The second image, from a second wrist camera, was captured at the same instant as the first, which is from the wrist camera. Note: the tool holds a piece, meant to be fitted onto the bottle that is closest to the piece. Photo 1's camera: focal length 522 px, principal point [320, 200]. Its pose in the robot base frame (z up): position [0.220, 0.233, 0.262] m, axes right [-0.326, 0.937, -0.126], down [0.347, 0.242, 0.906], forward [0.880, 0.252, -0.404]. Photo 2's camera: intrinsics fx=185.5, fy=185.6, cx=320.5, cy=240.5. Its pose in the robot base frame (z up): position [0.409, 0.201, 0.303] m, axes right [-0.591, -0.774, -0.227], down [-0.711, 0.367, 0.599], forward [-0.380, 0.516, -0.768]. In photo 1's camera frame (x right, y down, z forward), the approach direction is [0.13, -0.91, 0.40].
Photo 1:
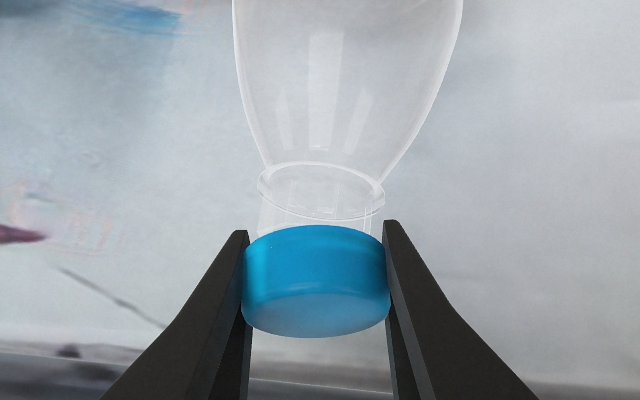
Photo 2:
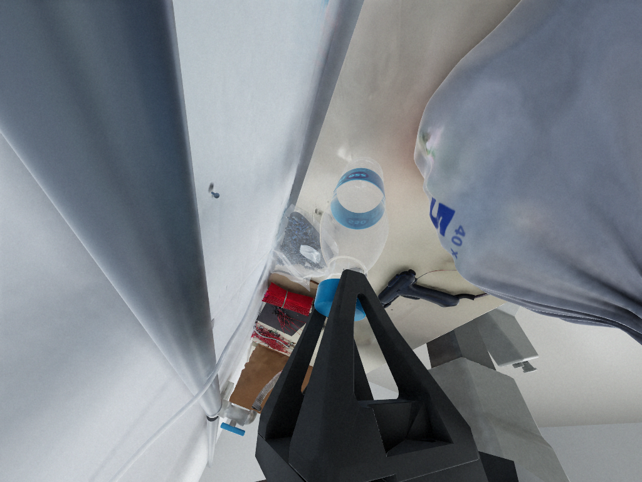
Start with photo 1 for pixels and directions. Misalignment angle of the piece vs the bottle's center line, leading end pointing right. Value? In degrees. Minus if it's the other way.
-9

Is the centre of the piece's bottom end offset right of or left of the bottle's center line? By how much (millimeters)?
0.6 mm right

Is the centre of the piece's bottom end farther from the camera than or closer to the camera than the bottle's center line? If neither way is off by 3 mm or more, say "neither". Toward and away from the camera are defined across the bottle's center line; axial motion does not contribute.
neither

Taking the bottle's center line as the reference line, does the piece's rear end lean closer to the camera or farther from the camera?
closer

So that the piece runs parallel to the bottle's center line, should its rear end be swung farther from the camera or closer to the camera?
farther

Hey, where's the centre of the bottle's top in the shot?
[313, 244]

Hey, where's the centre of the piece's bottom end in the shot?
[314, 257]

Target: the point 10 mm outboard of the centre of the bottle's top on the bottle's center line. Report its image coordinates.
[308, 286]

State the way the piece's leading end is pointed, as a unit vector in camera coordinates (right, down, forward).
[-0.03, -0.85, 0.52]

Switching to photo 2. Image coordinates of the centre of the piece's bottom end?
[342, 290]

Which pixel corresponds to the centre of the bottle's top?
[343, 286]

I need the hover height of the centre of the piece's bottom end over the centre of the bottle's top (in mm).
3.2

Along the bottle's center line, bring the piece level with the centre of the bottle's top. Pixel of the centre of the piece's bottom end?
[342, 287]

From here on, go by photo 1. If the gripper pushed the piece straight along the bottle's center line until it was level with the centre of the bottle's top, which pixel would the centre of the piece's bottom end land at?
[316, 244]

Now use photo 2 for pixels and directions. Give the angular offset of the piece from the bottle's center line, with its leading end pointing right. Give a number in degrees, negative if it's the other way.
-1

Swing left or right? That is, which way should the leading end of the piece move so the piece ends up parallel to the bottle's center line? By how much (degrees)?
1° right

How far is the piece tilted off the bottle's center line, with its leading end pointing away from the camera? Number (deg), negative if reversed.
-12

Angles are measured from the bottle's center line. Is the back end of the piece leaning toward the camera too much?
No
